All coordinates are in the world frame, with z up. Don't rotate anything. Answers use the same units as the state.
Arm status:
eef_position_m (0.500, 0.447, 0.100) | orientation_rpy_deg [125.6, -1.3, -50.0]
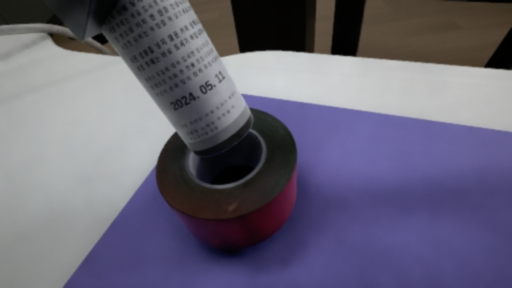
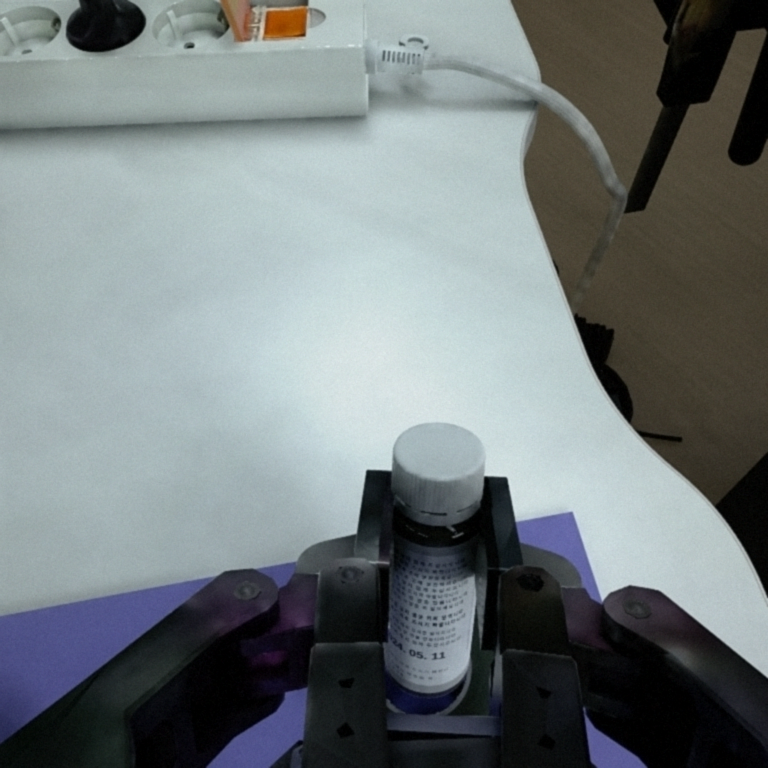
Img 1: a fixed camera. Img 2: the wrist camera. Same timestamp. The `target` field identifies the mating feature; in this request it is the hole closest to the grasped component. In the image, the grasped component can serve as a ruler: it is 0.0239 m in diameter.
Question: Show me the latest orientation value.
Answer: [125.6, -1.3, -50.0]
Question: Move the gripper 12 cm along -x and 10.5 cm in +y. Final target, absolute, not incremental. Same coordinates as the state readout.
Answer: (0.380, 0.552, 0.100)
